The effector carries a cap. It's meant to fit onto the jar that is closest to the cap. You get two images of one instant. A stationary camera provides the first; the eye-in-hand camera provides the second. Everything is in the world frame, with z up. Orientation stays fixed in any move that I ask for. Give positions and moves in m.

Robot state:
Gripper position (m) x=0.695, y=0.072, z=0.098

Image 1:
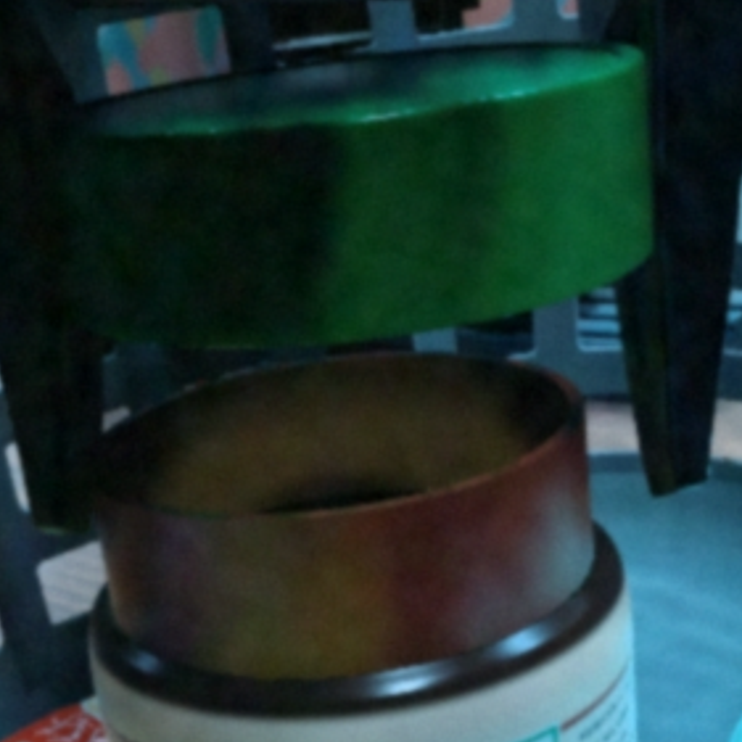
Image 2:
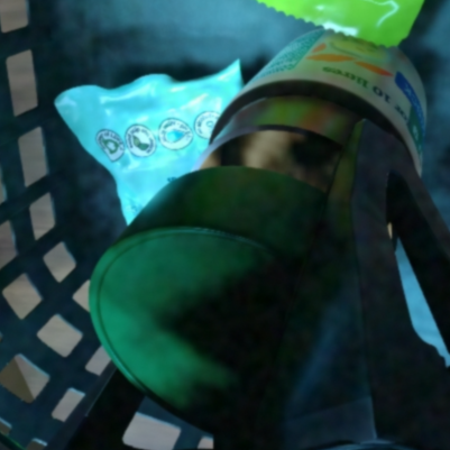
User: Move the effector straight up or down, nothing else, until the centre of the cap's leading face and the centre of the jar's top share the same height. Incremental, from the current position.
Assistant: x=0.000, y=0.000, z=-0.018
